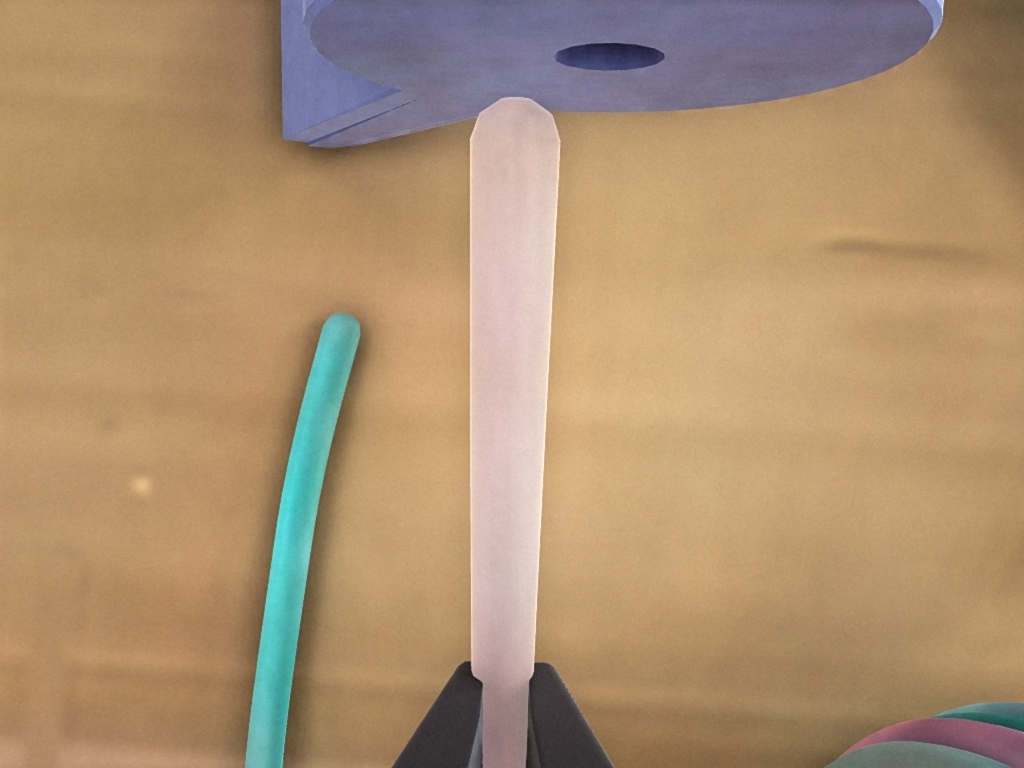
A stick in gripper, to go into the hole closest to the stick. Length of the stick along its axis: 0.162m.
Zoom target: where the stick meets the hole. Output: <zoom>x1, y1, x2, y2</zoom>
<zoom>220, 0, 790, 570</zoom>
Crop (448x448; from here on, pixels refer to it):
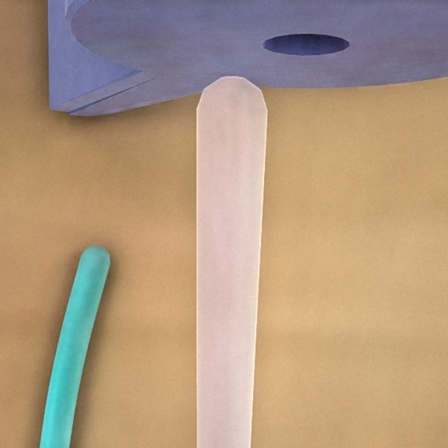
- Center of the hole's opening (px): (305, 45)
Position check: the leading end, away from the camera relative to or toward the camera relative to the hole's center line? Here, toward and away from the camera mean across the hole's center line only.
Toward
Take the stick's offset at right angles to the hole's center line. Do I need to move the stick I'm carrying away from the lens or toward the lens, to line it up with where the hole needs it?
I need to move it away from the lens.
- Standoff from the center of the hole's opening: 4.7 mm
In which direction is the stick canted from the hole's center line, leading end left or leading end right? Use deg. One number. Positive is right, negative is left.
1
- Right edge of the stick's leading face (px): (262, 79)
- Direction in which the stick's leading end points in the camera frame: [0.02, -0.87, -0.50]
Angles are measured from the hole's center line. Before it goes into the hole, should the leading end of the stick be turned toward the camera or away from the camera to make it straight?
away
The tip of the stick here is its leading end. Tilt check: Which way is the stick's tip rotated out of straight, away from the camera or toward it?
The tip is rotated 22° toward the camera.
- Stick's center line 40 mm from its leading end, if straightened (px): (224, 440)
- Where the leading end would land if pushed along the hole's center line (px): (233, 32)
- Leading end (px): (232, 78)
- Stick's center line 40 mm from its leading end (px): (227, 382)
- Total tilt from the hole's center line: 22°
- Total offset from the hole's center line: 9.4 mm
